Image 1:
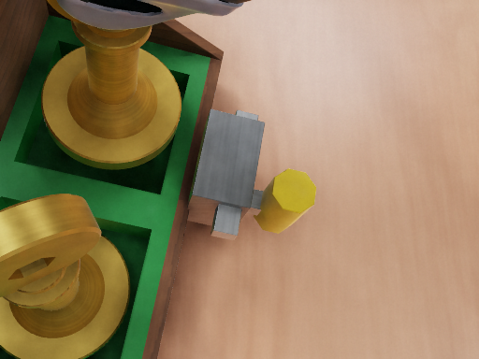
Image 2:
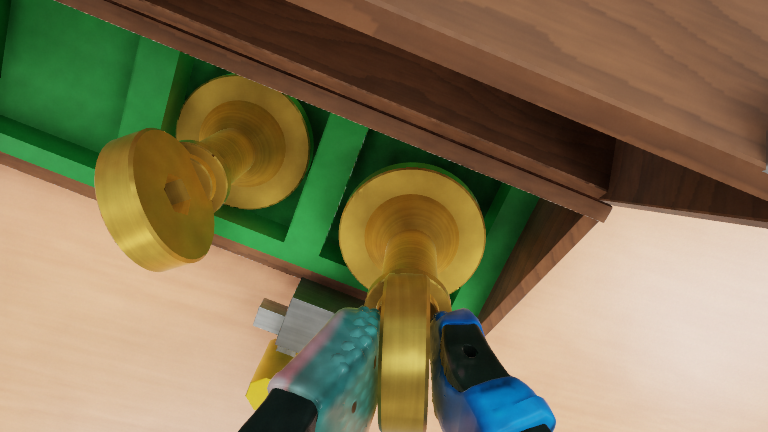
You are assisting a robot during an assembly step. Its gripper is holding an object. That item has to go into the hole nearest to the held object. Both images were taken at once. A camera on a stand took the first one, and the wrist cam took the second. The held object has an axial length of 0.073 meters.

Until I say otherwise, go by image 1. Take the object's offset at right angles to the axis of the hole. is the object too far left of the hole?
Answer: no
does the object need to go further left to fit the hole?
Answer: yes
